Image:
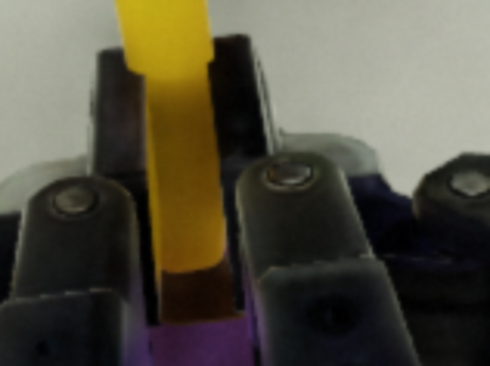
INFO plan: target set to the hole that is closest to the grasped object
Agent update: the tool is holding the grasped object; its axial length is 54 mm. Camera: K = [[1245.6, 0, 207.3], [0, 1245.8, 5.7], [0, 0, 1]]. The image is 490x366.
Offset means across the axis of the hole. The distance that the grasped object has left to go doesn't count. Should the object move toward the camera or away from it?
toward
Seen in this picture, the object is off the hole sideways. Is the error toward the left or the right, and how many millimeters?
Toward the left, 1.7 mm
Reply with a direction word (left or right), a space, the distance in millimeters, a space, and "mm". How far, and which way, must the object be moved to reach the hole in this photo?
right 1.7 mm
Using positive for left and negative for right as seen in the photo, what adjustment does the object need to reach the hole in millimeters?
-1.7 mm
